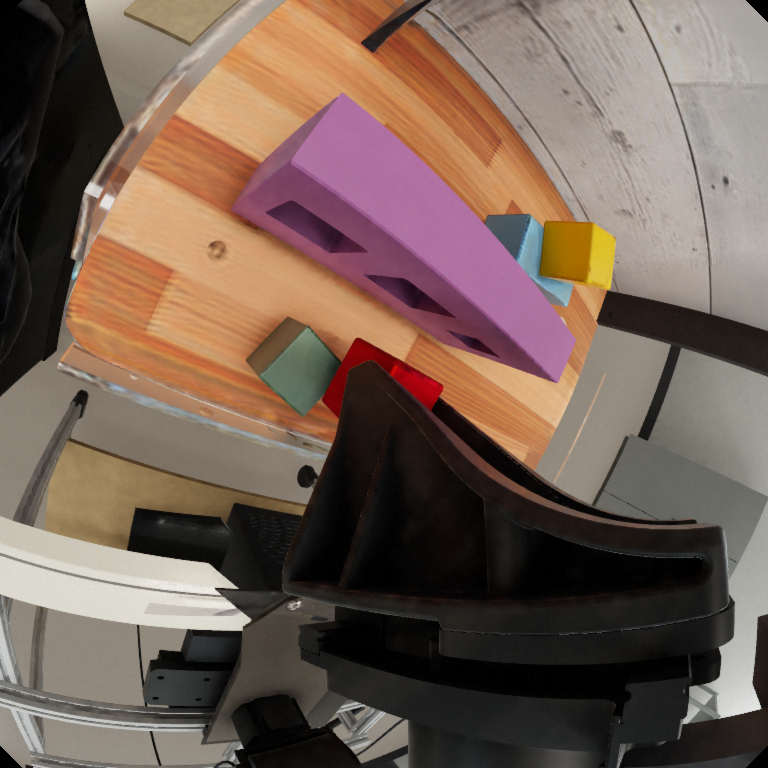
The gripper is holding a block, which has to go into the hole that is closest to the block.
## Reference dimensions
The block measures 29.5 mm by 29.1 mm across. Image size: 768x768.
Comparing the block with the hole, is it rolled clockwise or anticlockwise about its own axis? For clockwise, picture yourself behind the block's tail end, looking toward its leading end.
clockwise
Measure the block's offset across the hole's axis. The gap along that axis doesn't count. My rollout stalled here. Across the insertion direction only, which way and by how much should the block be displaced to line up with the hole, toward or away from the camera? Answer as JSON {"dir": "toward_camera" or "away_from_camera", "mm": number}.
{"dir": "away_from_camera", "mm": 6.0}
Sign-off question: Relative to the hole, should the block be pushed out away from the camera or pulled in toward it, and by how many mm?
Out away from the camera, 6.0 mm
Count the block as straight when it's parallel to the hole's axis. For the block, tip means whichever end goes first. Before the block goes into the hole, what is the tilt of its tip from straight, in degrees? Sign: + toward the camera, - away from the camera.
+4°
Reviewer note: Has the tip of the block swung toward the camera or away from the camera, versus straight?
The tip has swung 4° toward the camera.
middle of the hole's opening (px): (408, 295)
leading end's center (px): (400, 360)
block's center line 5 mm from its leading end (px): (394, 371)
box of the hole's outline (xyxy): [361, 273, 457, 318]
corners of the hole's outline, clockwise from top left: (361, 273), (405, 278), (457, 318), (410, 307)
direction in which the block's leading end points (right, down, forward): [0.49, -0.87, -0.09]
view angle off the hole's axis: 77 degrees
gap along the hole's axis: 25.9 mm
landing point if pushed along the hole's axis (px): (430, 302)
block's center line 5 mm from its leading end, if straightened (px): (395, 372)
